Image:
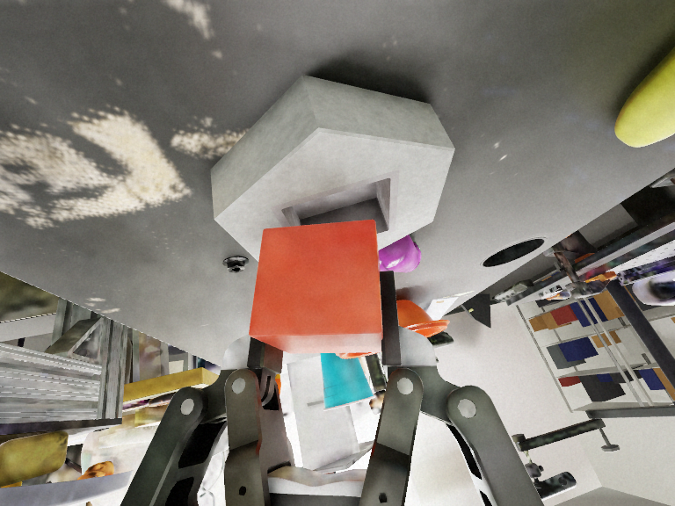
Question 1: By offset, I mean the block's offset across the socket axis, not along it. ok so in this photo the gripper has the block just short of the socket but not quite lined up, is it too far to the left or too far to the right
too far to the left
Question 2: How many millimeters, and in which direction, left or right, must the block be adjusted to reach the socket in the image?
10 mm, right
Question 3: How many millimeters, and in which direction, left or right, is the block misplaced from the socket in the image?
10 mm, left
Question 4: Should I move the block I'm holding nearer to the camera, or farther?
I should move it farther.
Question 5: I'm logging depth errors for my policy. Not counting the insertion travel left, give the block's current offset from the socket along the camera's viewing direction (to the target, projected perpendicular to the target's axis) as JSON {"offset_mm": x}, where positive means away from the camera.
{"offset_mm": -3}
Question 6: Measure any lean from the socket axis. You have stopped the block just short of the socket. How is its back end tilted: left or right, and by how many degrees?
Left, 13.9°
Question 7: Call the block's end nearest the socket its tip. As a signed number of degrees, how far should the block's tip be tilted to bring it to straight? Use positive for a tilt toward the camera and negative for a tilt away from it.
+2.5°
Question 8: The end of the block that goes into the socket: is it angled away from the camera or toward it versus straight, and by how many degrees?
Away from the camera, 2.5°
